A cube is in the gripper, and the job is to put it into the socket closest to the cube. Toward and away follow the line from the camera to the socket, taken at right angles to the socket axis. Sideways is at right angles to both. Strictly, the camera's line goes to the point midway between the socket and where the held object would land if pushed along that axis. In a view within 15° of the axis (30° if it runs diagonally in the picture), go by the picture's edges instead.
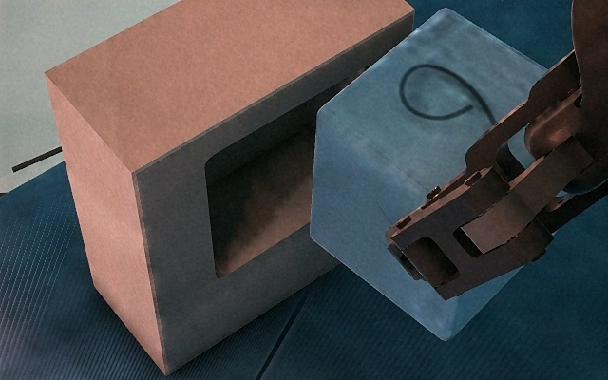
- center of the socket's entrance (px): (292, 174)
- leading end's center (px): (374, 122)
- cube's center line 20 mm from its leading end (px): (417, 152)
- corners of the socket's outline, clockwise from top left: (203, 160), (374, 60), (366, 187), (215, 282)
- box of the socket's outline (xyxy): [203, 60, 374, 282]
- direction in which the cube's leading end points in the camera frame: [-0.74, -0.55, 0.39]
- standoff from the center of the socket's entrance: 9 mm
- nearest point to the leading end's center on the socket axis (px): (308, 191)
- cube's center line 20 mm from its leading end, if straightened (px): (410, 157)
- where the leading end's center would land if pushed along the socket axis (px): (358, 106)
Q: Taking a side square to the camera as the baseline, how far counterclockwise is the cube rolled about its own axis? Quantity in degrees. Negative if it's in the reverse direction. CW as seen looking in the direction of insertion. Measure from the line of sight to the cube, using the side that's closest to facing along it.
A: -35
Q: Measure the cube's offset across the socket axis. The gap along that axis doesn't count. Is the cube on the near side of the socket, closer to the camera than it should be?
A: Yes
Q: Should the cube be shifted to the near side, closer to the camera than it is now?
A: No
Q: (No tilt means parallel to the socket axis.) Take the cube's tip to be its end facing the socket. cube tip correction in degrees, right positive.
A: 9
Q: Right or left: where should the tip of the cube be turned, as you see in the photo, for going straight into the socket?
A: right
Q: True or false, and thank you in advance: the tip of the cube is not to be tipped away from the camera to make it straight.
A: False
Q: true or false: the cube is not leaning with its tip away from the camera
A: true
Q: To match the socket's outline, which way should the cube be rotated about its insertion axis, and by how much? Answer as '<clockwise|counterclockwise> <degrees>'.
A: counterclockwise 2
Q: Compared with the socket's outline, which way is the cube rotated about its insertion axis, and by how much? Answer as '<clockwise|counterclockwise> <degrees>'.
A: clockwise 2
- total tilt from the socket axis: 10°
